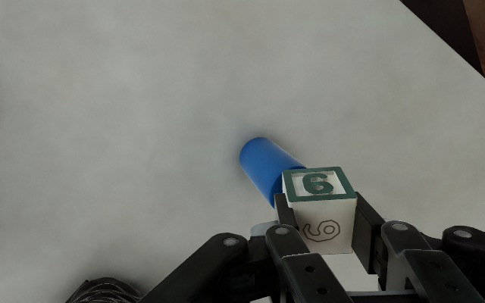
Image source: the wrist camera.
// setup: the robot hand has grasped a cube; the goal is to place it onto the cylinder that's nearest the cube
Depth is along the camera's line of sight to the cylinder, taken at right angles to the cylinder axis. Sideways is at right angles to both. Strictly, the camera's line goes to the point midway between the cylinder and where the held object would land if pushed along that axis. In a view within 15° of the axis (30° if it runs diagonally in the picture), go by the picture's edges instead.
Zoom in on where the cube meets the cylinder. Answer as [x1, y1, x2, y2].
[240, 130, 370, 260]
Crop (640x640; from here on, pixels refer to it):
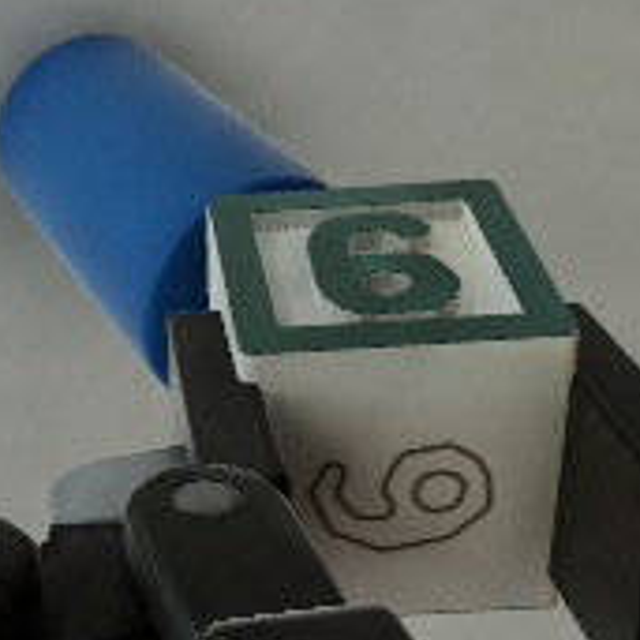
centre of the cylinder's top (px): (266, 304)
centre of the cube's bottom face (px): (346, 311)
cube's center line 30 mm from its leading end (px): (407, 486)
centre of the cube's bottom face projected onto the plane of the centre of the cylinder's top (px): (314, 282)
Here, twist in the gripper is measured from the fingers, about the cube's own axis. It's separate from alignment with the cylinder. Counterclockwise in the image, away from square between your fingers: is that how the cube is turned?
Yes
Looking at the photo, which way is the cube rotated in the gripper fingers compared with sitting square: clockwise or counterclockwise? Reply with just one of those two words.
counterclockwise
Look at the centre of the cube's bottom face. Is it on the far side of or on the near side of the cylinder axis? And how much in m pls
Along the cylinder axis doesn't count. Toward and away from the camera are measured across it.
far side, 0.0027 m
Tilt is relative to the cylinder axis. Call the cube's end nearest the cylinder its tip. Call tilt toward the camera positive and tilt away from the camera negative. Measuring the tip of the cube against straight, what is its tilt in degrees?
-8°
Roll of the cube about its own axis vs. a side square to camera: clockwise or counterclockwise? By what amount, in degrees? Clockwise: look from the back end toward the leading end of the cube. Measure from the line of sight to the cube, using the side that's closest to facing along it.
clockwise, 17 degrees
